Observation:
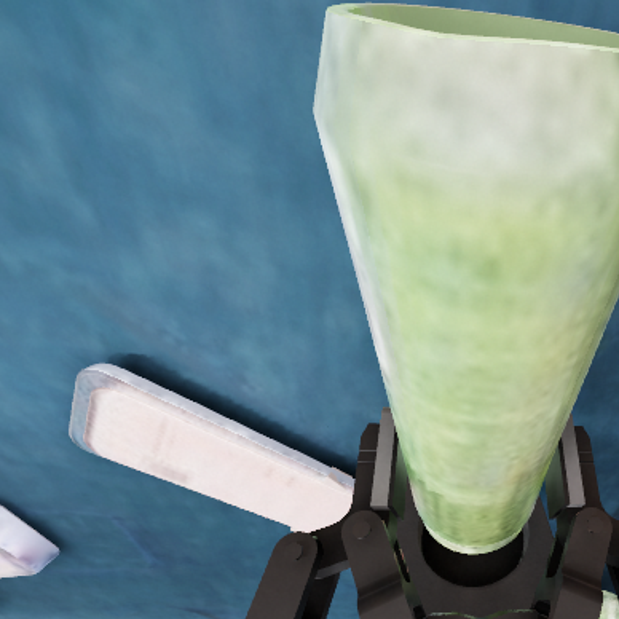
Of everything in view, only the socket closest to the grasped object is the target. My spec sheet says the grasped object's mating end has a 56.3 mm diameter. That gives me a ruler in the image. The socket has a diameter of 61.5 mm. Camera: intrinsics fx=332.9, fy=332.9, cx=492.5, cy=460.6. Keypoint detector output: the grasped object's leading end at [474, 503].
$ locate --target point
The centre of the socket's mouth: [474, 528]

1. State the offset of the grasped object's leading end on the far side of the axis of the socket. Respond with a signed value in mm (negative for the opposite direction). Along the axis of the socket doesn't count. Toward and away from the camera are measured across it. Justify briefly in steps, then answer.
Leading end at [474, 503], socket at [474, 528]
Gap along the axis ≈ 21.7 mm
Pushed straight in, it lands at [473, 517]
Its miss has a component of 10.7 px further from the camera
Scale that way ≈ 1.74 px/mm
Offset = 10.7 / 1.74 = 6.1 mm
Answer: 6.1

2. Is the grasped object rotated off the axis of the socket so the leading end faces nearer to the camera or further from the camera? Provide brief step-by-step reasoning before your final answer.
Leading end at [474, 503]
50 mm back along its center line: [478, 443]
If it were straight, that would be at [477, 455]
The difference has a component of 13.0 px further from the camera
At about 2.3 px/mm, that's 13.0 / 2.3 = 5.7 mm
Its back end leans asin(5.7 / 50) = 7° that way, so its leading end points nearer to the camera
Answer: Nearer
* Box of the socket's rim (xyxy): [417, 478, 529, 587]
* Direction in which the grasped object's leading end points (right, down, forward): [-0.08, 0.57, 0.82]
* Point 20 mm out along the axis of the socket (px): [474, 516]
